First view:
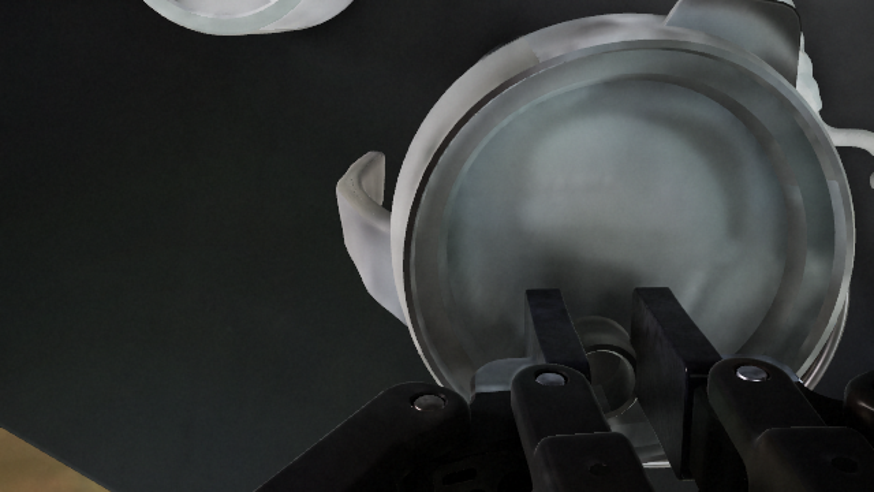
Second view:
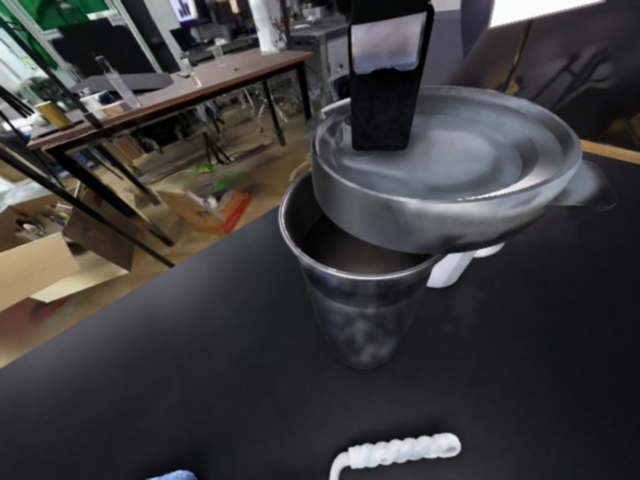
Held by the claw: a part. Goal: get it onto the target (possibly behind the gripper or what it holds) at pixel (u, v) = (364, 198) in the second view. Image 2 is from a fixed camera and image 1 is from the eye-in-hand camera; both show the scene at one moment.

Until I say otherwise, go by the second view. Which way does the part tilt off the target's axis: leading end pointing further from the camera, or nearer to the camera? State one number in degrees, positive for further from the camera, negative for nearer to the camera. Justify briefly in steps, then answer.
If it were straight, the part would be seen about 57° from end-on
It's seen about 56° from end-on
Its rear end leans 57 - 56 = 1° nearer to the camera, so its leading end points further from the camera
Answer: 1

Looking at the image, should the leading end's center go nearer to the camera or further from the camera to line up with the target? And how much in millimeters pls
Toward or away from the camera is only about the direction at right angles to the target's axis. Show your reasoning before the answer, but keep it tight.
The second view: leading end at (412, 171), target at (364, 198)
The first view: leading end at (606, 236), target at (667, 313)
Let g be the gap along the axis, d the offset away from the second view's camera, and s the offset to the right in the second view
s ≈ 19.8 mm
In the second view it looks 12.0 mm out along the axis: 0.76 g + 0.64 d - 0.09 s = 12.0
In the first view it looks -20.6 mm out along the axis: 0.46 g - 0.51 d - 0.73 s = -20.6
Solving: g = 4.5 mm, d = 16.1 mm
Answer: 16.1 mm nearer

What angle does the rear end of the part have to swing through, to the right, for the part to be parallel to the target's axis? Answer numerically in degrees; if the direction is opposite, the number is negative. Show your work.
Leading end at (412, 171)
20 mm back along its center line: (424, 126)
If it were straight, that would be at (424, 126)
The difference has a component of 0.5 px to the right
At about 2.83 px/mm, that's 0.5 / 2.83 = 0.2 mm
Its rear end leans asin(0.2 / 20) = 1° that way, so its leading end points to the left
Answer: -1

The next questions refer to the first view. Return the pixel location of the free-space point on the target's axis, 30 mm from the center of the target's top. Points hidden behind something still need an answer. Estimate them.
(706, 373)

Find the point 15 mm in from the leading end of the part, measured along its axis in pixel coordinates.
(621, 258)

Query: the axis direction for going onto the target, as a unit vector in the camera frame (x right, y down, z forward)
[0.01, -0.32, 0.95]

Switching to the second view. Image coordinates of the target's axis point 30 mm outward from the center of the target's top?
(366, 131)

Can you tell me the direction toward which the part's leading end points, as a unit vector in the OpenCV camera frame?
[0.14, 0.60, 0.79]

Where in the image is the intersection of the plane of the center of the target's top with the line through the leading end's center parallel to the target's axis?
(410, 179)

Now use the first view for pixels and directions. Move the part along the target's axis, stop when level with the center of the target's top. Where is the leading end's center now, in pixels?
(603, 230)

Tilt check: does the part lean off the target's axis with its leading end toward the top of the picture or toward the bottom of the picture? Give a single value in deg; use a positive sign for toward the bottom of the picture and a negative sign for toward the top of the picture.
0

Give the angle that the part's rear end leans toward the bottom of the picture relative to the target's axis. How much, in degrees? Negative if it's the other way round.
0

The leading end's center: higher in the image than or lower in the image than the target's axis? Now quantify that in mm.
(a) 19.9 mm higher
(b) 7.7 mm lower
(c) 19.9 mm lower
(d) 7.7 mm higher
a
